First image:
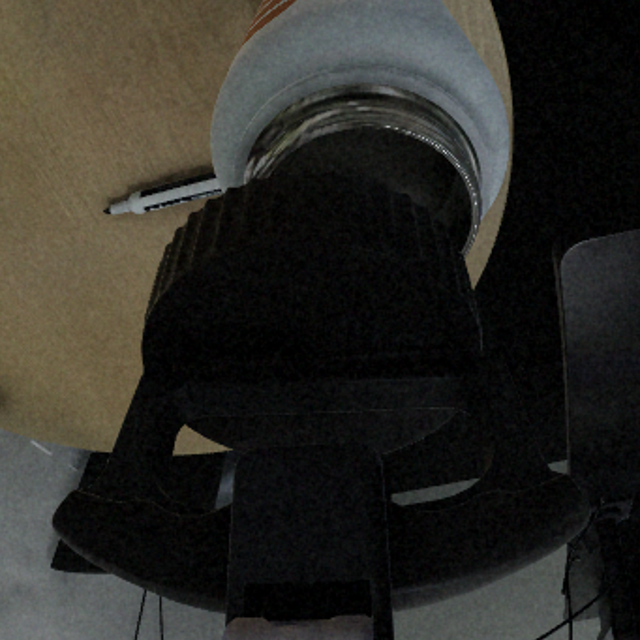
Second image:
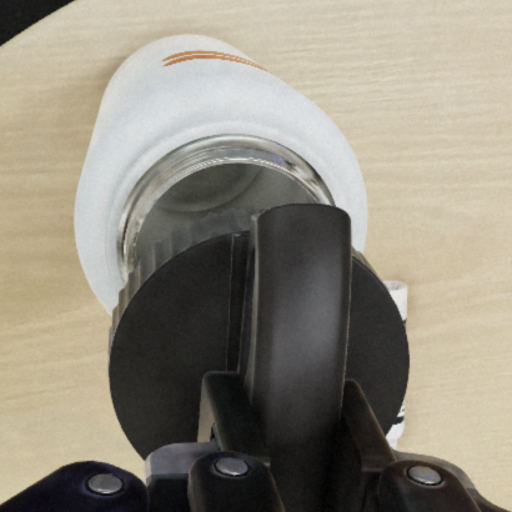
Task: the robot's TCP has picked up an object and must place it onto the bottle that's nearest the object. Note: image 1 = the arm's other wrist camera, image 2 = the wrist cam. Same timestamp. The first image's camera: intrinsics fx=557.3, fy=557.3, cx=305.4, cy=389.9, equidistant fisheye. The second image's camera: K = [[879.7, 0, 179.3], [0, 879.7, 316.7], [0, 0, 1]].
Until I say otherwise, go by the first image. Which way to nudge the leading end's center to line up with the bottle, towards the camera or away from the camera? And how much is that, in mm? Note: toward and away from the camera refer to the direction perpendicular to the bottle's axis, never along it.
Towards, 3 mm
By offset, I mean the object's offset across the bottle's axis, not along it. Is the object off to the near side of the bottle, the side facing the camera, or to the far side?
far
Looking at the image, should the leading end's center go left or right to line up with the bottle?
Right
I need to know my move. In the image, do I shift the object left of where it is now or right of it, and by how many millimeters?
Right of it, 12 mm
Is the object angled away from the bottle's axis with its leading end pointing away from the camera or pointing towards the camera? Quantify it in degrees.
Away, 1°
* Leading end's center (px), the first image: [313, 305]
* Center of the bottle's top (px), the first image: [365, 225]
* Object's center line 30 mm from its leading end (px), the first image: [311, 419]
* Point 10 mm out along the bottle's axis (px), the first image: [366, 250]
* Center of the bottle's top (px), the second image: [234, 263]
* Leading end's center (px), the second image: [249, 342]
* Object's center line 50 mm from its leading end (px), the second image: [278, 437]
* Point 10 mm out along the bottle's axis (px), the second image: [238, 275]
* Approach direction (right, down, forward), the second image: [-0.05, -0.36, 0.93]
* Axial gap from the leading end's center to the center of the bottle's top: 25 mm
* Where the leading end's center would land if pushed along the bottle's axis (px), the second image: [238, 306]
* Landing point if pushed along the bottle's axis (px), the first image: [316, 234]
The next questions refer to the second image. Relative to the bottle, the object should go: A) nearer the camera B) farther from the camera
A
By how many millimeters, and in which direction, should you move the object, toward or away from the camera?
12 mm toward the camera
